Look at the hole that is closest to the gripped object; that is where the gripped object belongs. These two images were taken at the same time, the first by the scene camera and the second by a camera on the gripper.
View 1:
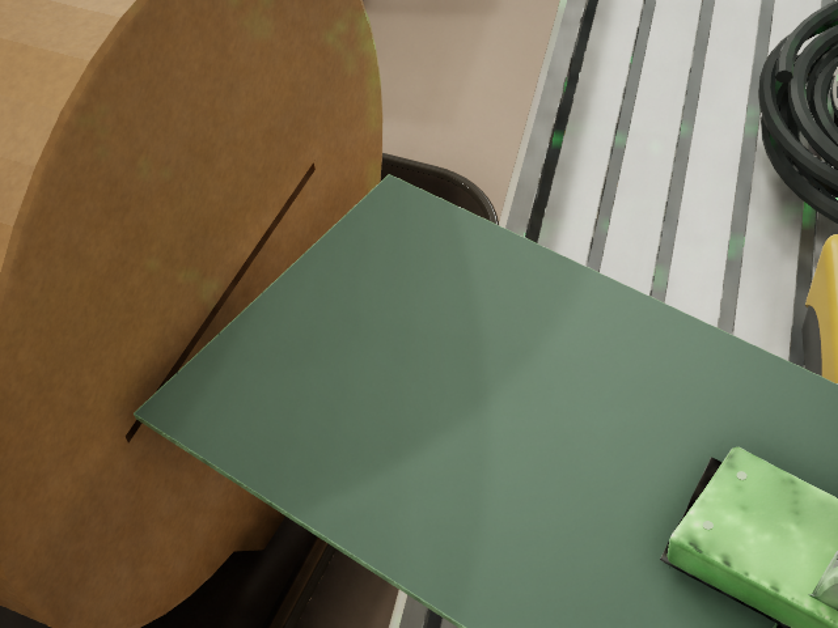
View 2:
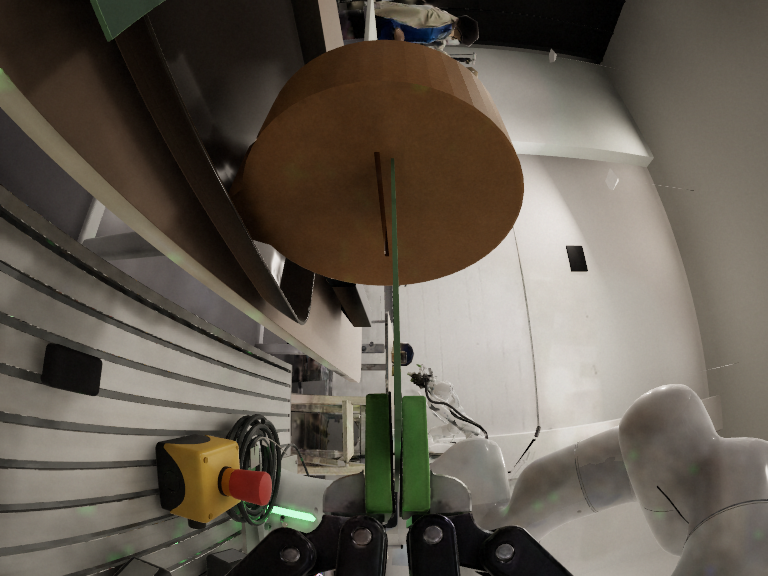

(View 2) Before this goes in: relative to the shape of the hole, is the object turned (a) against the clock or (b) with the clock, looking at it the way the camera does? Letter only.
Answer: b
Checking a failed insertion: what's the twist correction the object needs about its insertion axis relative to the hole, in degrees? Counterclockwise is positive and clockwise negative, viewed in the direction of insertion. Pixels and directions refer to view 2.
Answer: 2°
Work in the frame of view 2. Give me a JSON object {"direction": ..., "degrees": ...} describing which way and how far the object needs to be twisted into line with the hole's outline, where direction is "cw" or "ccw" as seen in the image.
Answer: {"direction": "ccw", "degrees": 2}
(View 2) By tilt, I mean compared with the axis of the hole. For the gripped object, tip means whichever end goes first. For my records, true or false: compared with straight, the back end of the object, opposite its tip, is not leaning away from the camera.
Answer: True
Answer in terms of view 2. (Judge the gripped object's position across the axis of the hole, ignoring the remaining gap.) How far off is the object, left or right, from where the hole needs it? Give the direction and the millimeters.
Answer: 6 mm right
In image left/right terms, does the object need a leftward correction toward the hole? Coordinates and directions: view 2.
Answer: Yes
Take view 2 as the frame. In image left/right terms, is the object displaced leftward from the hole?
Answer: No
